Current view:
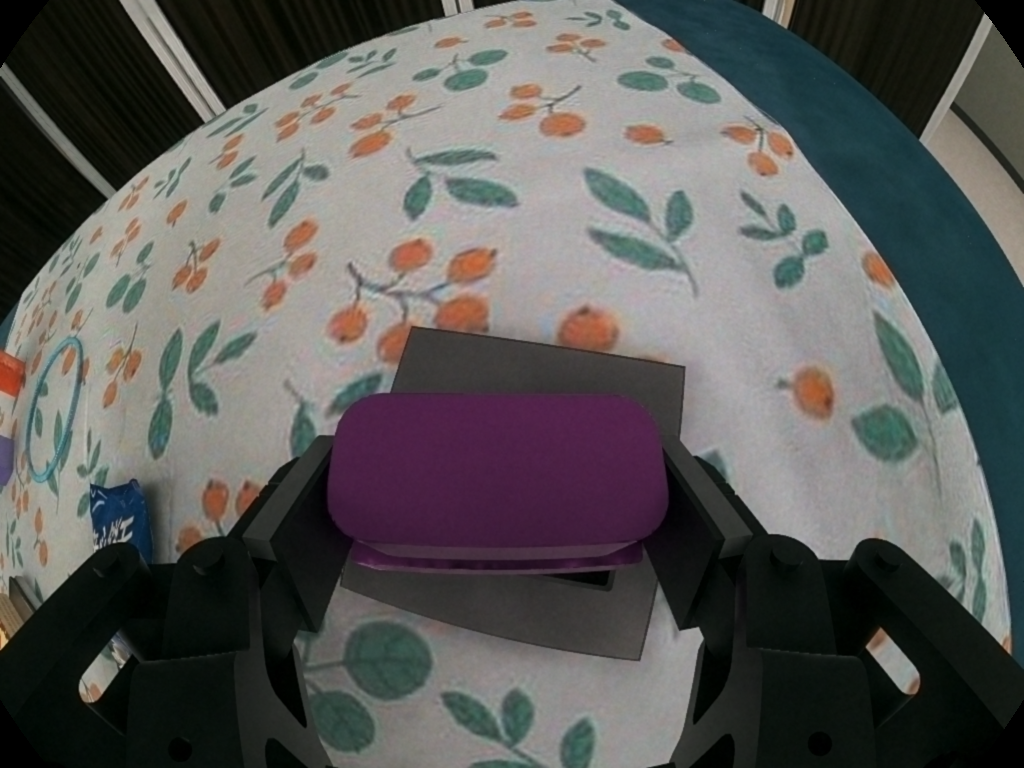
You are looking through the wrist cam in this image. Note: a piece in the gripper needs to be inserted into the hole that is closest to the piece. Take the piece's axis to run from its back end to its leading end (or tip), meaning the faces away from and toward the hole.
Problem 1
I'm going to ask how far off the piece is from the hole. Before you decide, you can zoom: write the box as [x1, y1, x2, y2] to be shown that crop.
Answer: [230, 250, 680, 700]
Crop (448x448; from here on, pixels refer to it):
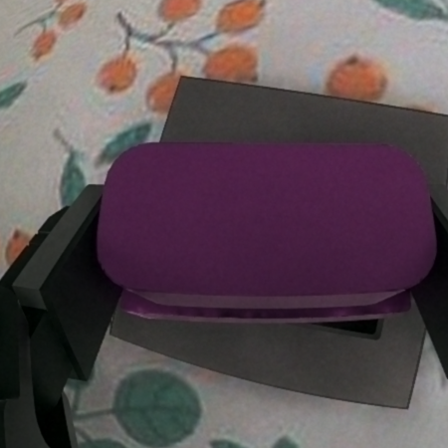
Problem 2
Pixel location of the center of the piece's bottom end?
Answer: [265, 262]
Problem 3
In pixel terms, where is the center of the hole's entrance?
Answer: [277, 261]
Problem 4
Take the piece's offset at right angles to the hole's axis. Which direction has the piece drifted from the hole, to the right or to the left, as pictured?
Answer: It has drifted to the left.
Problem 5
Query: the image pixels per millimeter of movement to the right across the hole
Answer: 3.5
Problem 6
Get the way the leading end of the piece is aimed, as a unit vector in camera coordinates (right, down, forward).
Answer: [-0.04, 0.49, 0.87]
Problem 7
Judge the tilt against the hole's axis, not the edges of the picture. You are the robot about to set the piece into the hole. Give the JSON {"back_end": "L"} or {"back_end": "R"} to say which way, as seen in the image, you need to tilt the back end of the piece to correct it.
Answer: {"back_end": "L"}
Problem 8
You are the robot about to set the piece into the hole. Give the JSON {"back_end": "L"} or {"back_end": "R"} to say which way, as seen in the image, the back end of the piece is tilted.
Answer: {"back_end": "R"}
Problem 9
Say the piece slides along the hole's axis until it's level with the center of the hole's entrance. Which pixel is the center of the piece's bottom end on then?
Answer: [270, 264]
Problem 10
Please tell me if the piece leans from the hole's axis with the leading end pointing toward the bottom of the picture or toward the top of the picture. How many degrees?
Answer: 9° down
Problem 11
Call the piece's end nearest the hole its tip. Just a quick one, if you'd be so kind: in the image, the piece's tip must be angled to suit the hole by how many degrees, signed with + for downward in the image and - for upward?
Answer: -9°
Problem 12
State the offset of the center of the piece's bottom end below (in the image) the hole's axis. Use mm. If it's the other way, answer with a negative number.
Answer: 1.0
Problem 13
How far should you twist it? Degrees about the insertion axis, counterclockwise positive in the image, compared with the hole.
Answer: -13
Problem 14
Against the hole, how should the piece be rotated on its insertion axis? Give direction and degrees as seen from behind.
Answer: Clockwise 13°
